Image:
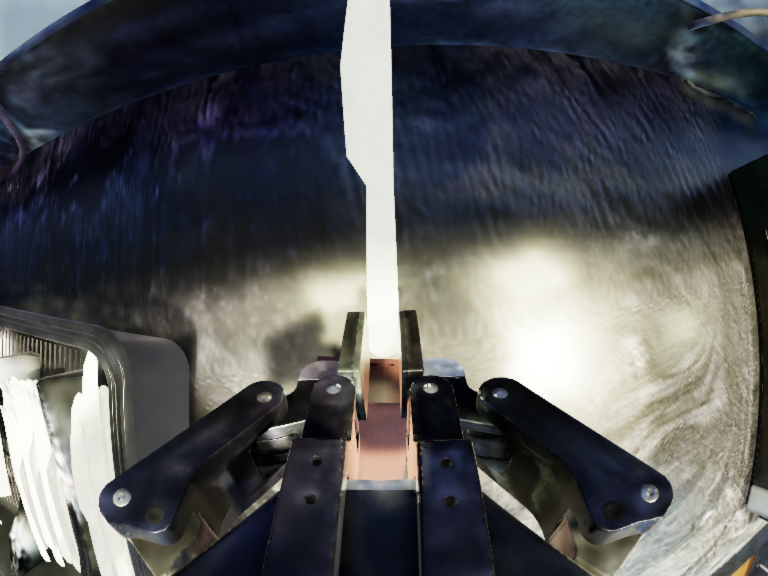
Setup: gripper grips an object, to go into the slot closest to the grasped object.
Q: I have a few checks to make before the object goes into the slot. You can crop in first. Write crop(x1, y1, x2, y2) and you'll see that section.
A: crop(280, 230, 460, 410)
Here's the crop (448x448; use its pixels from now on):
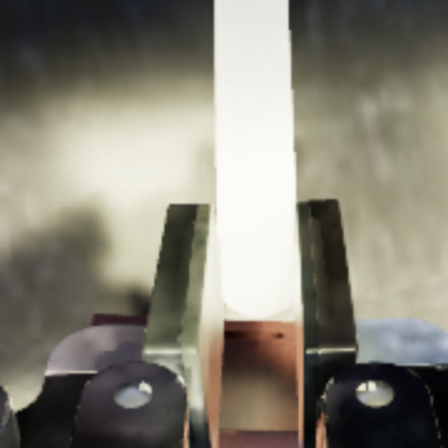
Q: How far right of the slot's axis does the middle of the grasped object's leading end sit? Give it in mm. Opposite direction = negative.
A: 2.1
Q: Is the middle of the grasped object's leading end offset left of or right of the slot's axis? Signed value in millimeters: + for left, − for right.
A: -2.1
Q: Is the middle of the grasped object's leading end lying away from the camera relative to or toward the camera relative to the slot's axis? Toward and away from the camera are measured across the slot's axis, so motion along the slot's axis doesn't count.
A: Toward
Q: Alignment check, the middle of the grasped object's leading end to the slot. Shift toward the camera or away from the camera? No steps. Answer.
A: Away
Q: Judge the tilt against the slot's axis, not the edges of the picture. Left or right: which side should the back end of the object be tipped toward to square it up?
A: Right
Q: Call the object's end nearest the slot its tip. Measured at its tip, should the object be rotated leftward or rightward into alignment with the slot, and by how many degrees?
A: Leftward, 5.9°
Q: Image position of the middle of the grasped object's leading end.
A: (260, 315)
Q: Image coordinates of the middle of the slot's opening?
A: (246, 335)
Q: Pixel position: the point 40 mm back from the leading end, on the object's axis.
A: (247, 86)
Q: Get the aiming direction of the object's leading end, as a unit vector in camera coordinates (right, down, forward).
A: [0.05, 0.90, 0.43]
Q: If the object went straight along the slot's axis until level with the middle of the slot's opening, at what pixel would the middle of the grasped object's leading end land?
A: (258, 350)
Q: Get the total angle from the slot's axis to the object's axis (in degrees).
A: 5.9°
